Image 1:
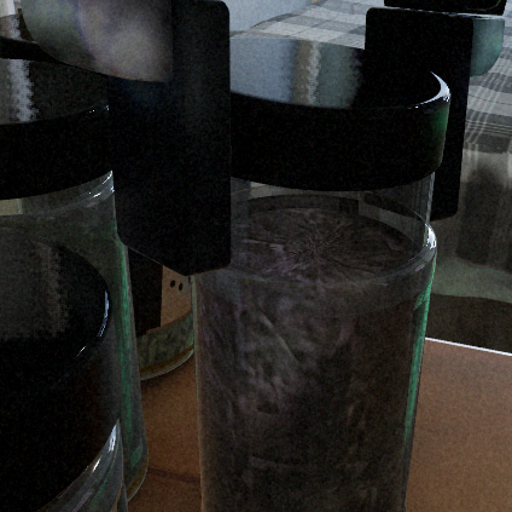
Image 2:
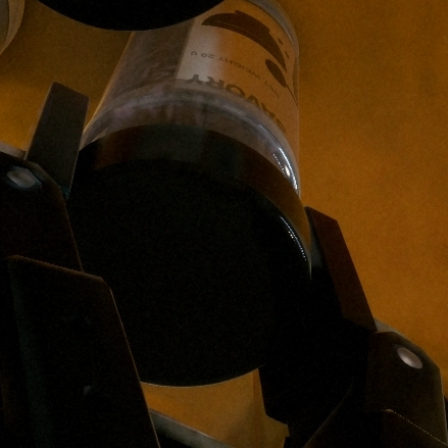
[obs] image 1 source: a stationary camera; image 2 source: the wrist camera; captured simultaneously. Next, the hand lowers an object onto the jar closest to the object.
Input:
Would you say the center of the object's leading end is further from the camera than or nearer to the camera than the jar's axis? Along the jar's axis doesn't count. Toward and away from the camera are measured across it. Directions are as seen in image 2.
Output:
nearer
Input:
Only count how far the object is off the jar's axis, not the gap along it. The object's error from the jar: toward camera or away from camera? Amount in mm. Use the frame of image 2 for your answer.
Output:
Toward camera, 2 mm.
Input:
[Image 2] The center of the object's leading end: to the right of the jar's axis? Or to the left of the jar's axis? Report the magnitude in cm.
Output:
0.0 cm
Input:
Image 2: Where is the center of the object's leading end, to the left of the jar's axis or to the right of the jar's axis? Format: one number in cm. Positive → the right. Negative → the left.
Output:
0.0
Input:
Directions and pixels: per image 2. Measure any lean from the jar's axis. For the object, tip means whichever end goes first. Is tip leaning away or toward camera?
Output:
toward
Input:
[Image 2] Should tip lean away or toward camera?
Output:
away
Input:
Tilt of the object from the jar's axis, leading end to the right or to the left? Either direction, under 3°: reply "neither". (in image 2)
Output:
neither
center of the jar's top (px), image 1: [315, 225]
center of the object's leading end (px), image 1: [309, 140]
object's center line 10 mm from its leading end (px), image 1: [313, 81]
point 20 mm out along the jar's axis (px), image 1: [319, 113]
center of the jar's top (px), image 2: [179, 204]
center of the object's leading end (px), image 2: [173, 241]
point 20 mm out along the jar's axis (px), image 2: [164, 268]
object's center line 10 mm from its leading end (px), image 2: [165, 278]
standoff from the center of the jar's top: 1.5 cm
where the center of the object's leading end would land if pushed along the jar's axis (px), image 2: [183, 196]
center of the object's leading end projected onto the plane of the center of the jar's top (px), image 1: [307, 221]
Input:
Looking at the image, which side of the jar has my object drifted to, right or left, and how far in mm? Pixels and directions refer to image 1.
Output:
Left, 1 mm
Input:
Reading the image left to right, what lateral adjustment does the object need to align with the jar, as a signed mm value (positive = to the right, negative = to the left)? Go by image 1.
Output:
+1 mm
